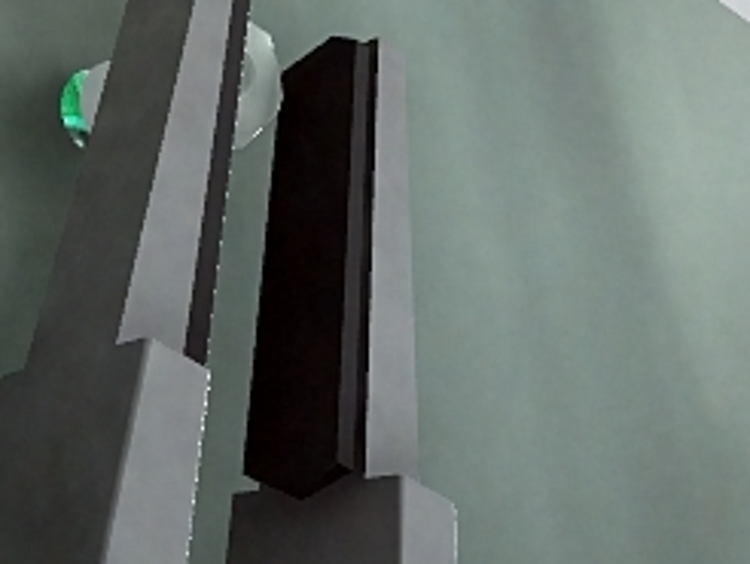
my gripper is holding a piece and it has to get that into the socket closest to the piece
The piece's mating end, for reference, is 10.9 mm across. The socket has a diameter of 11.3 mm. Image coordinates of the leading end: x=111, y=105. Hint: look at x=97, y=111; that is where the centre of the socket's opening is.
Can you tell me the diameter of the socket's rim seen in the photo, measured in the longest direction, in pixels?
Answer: 88
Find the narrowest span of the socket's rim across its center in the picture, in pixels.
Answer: 70
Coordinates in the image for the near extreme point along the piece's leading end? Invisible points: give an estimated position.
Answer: x=79, y=118
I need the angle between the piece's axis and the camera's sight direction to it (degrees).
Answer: 37
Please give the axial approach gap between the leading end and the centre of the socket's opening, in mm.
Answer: 3.4
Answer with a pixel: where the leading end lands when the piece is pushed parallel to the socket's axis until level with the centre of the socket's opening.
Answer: x=97, y=110
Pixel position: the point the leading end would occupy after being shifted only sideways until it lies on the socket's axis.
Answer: x=111, y=106
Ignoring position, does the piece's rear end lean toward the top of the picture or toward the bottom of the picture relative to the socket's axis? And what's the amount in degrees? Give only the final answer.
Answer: 3° down
